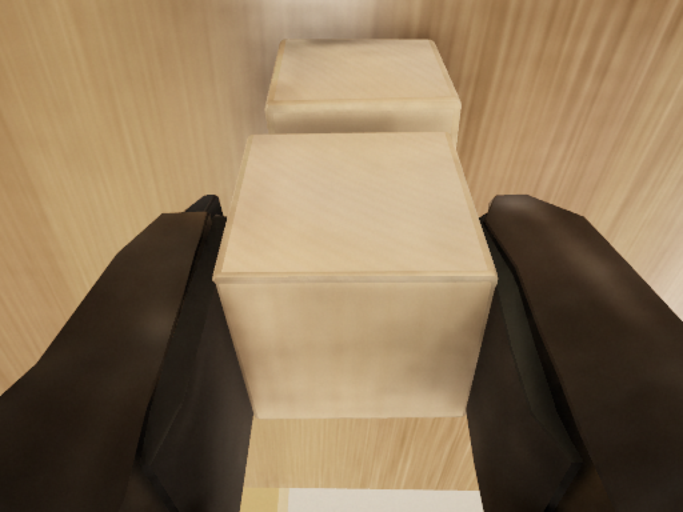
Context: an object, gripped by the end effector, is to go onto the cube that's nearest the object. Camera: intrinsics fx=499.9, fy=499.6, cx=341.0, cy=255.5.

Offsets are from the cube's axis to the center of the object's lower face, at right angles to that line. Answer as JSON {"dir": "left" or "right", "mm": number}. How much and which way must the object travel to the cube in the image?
{"dir": "right", "mm": 2.1}
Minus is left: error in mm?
-2.1 mm
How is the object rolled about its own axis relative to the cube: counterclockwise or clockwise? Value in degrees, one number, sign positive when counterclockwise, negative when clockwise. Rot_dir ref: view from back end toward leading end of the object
+0.4
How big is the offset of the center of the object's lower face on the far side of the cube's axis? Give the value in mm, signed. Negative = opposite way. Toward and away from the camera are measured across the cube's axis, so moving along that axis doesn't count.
+1.8
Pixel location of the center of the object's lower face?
[353, 211]
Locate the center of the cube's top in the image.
[364, 182]
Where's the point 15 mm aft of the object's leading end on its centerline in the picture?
[354, 273]
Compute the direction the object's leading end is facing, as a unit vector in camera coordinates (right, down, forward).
[0.01, -0.67, 0.74]
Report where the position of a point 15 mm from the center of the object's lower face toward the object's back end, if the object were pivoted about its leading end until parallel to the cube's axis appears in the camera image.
[355, 273]
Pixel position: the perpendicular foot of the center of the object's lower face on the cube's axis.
[365, 201]
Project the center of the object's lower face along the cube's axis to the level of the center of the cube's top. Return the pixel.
[352, 192]
